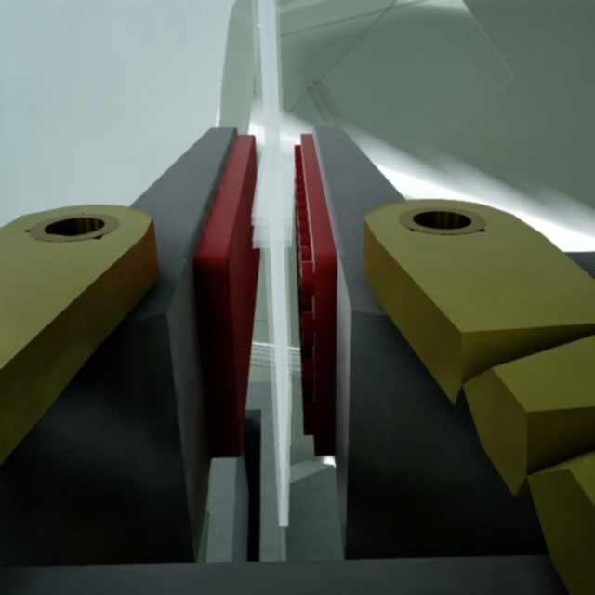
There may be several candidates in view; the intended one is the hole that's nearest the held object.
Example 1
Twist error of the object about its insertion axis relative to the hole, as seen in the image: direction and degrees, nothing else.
clockwise 2°
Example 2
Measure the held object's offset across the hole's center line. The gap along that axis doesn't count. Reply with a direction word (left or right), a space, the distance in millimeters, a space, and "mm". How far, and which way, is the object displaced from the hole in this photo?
right 10 mm
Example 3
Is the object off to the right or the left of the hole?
It's off to the right.
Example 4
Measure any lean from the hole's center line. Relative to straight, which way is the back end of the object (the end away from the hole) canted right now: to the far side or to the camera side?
Far side
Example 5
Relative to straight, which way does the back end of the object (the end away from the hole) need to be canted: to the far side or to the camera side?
Camera side
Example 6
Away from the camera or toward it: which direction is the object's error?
Toward the camera.
